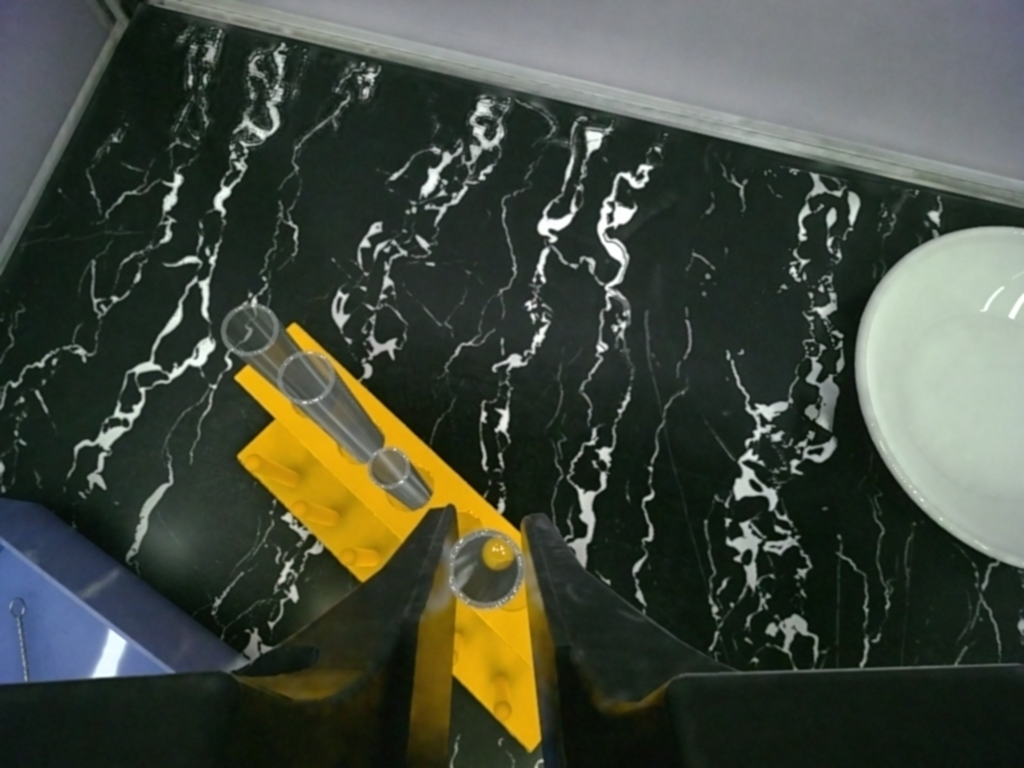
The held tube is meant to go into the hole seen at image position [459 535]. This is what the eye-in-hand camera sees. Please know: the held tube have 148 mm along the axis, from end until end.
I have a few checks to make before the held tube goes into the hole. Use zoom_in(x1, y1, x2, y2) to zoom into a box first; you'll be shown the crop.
zoom_in(390, 470, 590, 670)
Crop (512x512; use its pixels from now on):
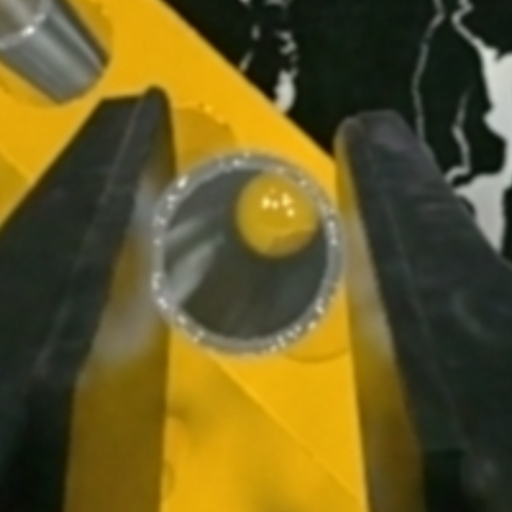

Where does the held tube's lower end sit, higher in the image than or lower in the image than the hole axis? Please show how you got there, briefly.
Bottom at (278, 212), hole at (179, 166)
Gap along the axis ≈ 22.2 mm
Pushed straight in, it lands at (276, 215)
Its miss has a component of 48.5 px down in the image
Scale that way ≈ 5.84 px/mm
Offset = 48.5 / 5.84 = 8.3 mm
Answer: lower

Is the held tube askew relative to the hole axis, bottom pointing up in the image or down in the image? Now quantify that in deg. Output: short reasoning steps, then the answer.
Bottom at (278, 212)
50 mm back along its center line: (272, 220)
If it were straight, that would be at (284, 205)
The difference has a component of 14.8 px down in the image
At about 7.72 px/mm, that's 14.8 / 7.72 = 1.9 mm
Its upper end leans asin(1.9 / 50) = 2° that way, so its bottom points up in the image
Answer: up, 2°

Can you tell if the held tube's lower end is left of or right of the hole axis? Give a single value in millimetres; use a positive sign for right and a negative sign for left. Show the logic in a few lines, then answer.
Bottom at (278, 212), hole at (179, 166)
Gap along the axis ≈ 22.2 mm
Pushed straight in, it lands at (276, 215)
Its miss has a component of 98.3 px right
Scale that way ≈ 5.68 px/mm
Offset = 98.3 / 5.68 = 17.3 mm
Answer: 17.3

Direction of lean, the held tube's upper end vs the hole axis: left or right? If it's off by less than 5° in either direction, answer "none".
none

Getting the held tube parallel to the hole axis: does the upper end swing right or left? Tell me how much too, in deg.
right, 2°

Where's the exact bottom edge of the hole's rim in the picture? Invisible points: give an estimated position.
(177, 231)

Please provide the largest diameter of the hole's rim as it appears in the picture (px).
129 px

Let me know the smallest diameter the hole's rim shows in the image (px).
123 px

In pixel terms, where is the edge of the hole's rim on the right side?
(241, 166)

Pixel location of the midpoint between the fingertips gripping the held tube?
(248, 91)

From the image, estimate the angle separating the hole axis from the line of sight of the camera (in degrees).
4°

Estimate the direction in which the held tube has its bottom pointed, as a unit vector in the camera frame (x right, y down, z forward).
[0.00, 0.23, 0.97]

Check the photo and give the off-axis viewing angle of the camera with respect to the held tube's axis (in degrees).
2°

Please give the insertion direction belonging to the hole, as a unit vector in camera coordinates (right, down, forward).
[-0.03, 0.27, 0.96]

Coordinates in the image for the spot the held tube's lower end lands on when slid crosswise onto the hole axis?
(173, 160)

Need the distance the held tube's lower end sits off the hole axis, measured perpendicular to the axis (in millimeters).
19.2 mm
